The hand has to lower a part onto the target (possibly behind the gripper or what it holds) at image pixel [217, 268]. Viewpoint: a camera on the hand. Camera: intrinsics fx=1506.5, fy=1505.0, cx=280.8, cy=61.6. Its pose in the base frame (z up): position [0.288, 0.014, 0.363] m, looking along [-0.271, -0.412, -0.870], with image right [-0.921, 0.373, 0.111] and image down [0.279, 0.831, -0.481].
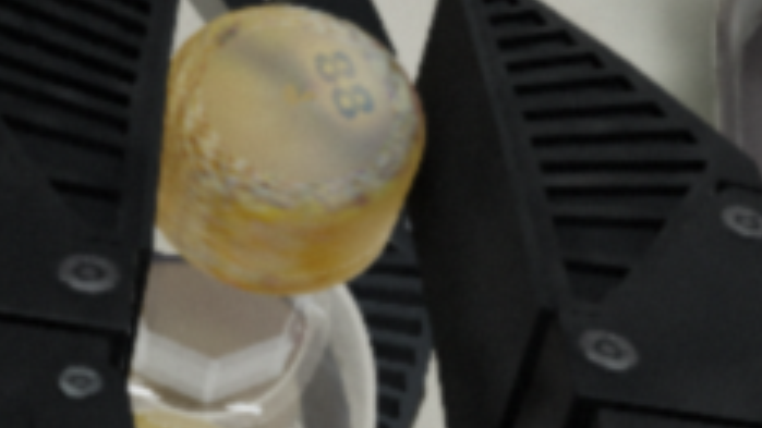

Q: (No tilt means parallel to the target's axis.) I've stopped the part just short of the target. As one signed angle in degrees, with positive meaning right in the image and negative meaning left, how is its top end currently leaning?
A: 3°
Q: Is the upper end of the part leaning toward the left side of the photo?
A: No
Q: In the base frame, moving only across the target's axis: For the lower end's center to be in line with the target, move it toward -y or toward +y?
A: +y
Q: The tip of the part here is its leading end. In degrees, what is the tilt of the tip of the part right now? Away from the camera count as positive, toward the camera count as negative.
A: -12°
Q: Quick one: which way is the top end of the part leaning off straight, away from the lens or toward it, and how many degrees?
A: Away from the lens, 12°
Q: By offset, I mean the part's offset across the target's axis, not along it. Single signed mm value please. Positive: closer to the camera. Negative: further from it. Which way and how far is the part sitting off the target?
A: -10
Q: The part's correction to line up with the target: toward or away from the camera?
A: Toward
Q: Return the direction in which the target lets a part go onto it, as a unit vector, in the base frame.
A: [0.00, 0.00, -1.00]
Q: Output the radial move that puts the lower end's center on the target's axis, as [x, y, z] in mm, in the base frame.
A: [8.5, 5.8, 0.0]
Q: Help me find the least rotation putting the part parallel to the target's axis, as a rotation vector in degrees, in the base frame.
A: [-8, 9, 0]
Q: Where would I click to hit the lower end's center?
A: (269, 186)
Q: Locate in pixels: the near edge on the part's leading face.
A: (247, 293)
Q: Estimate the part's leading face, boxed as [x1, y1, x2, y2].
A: [141, 85, 394, 297]
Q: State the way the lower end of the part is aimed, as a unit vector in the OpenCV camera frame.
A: [-0.19, 0.63, 0.75]
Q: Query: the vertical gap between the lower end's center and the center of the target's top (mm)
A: 6
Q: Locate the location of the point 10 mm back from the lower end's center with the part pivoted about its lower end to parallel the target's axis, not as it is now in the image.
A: (278, 150)
